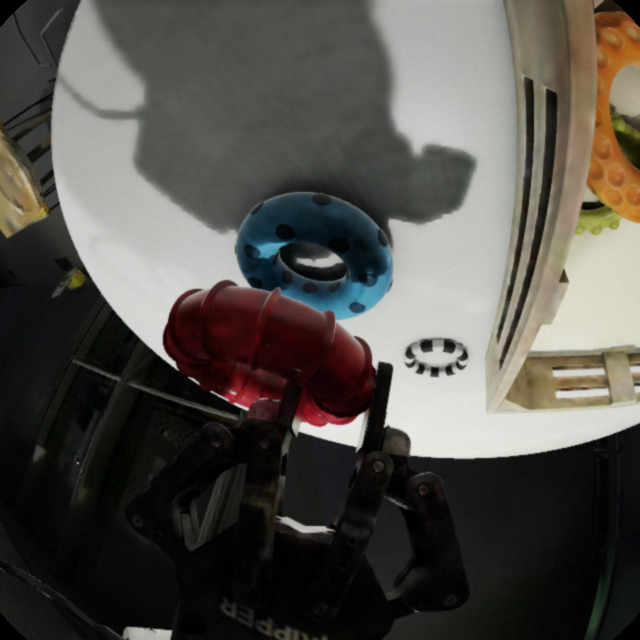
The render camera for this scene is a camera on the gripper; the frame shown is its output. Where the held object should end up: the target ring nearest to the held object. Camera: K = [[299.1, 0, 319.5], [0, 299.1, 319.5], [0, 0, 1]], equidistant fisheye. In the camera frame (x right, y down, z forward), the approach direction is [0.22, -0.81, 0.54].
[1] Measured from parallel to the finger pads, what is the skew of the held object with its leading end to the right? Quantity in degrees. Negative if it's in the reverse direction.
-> 0
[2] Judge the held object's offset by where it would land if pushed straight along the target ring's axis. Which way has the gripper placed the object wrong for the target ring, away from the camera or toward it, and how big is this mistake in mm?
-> Toward the camera, 9 mm.
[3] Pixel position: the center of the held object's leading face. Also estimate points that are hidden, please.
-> (276, 339)
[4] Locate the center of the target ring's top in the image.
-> (306, 282)
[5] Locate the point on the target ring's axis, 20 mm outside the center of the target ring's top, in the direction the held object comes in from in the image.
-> (297, 309)
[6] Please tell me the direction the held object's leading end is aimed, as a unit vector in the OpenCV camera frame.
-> [0.24, -0.81, 0.54]
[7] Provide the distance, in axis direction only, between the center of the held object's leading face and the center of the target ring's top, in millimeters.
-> 45 mm
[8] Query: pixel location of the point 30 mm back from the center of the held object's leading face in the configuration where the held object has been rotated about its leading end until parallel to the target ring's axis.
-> (257, 398)
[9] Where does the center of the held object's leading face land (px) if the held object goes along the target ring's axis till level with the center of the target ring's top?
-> (301, 270)
